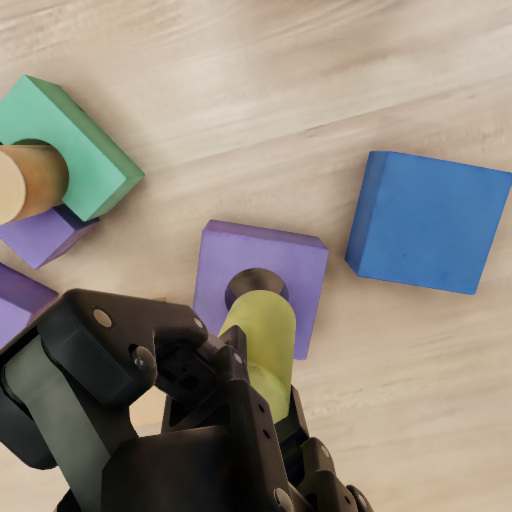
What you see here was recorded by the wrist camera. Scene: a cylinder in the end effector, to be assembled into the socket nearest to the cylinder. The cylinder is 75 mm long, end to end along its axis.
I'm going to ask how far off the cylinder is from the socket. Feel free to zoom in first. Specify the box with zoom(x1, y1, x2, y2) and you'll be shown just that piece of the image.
zoom(170, 220, 360, 410)
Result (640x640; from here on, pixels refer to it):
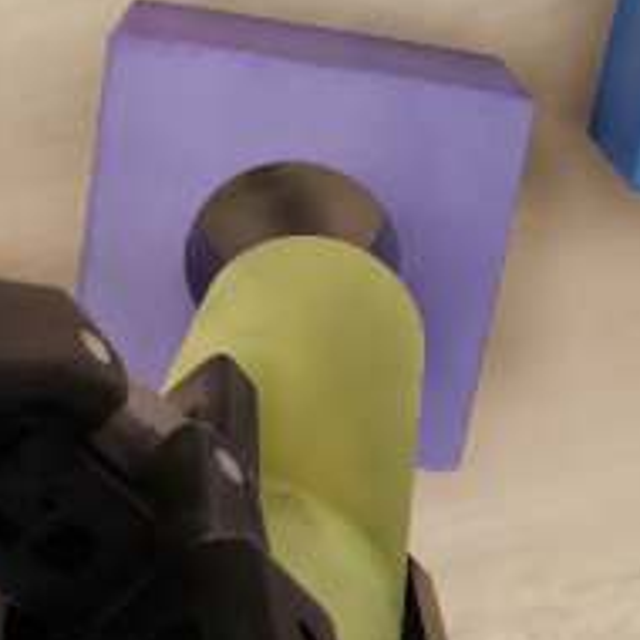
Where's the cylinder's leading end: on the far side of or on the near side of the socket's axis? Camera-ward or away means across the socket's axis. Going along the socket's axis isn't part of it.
far side
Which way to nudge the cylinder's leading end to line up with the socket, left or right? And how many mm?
3.1 mm left
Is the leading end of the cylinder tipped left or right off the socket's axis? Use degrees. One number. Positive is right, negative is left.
7.0
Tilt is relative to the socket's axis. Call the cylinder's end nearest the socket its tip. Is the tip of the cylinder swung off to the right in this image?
Yes.
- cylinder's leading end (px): [310, 339]
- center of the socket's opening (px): [292, 264]
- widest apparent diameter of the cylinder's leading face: 228 px
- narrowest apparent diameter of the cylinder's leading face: 203 px
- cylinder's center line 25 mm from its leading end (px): [291, 412]
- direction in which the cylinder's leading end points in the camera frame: [0.13, -0.28, 0.95]
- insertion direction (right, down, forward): [0.01, -0.26, 0.96]
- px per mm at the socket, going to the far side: 5.2
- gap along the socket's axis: 19.8 mm
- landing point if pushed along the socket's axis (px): [309, 294]
